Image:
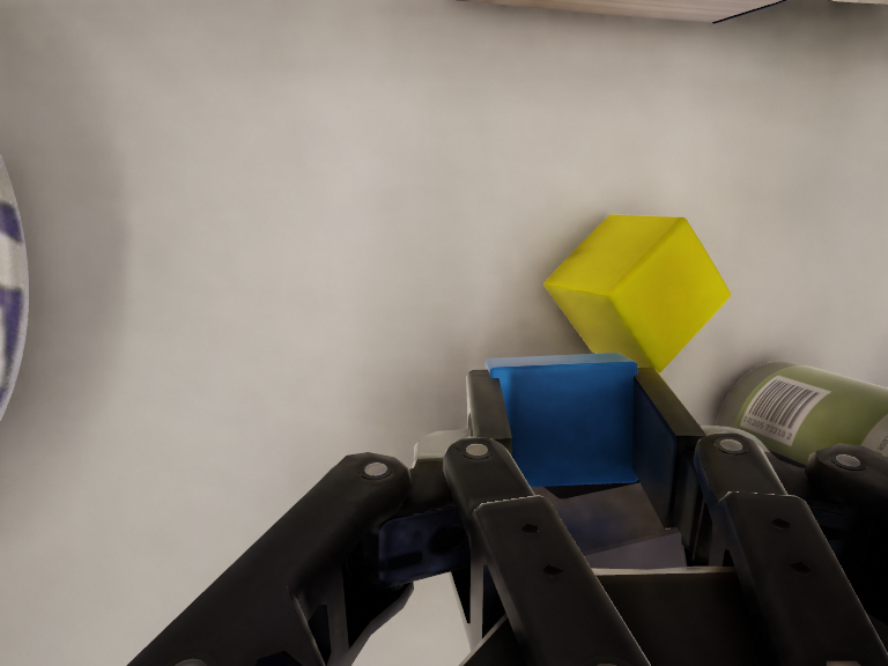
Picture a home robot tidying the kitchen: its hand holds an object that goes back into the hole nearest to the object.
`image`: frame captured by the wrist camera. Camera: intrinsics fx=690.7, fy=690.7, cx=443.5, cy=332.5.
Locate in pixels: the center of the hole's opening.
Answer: (602, 473)
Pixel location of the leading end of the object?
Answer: (560, 476)
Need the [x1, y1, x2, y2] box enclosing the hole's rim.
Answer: [526, 451, 681, 499]
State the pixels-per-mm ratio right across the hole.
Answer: 3.6
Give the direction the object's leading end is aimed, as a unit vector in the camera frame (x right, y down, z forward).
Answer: [0.04, 0.99, 0.12]
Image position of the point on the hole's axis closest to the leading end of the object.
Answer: (602, 442)
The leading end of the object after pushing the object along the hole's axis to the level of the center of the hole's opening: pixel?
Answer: (561, 511)
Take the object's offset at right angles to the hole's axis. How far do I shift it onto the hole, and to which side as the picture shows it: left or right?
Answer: 11.0 mm to the right
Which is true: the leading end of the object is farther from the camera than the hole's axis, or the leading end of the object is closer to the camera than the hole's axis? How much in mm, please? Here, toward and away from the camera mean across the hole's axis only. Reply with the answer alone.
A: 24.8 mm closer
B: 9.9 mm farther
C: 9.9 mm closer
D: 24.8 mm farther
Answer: A
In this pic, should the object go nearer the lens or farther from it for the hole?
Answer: Farther
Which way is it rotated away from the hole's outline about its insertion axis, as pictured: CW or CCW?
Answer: CW
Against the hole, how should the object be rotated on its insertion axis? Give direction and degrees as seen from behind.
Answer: Anticlockwise 19.4°
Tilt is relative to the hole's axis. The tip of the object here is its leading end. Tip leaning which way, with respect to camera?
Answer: Toward the camera.
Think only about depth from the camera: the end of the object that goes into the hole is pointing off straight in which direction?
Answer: Toward the camera
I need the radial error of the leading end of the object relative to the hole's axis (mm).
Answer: 27.1 mm
